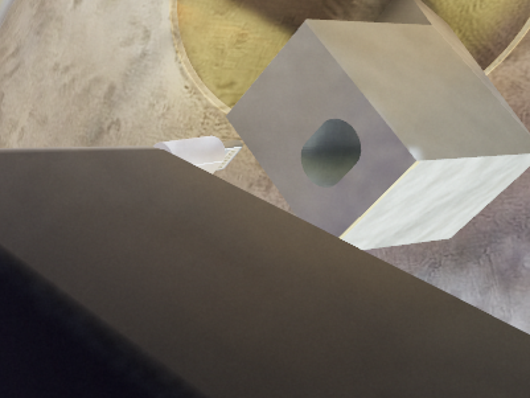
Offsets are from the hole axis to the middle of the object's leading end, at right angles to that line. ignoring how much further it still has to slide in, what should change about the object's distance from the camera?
make it closer

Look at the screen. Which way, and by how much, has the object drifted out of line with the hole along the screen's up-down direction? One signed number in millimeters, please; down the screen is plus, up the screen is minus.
-1 mm

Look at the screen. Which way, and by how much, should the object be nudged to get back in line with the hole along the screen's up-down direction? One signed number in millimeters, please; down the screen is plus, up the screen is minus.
+1 mm

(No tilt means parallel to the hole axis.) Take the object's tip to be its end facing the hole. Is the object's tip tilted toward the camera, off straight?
No.

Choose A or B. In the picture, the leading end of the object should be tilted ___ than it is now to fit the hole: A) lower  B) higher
A
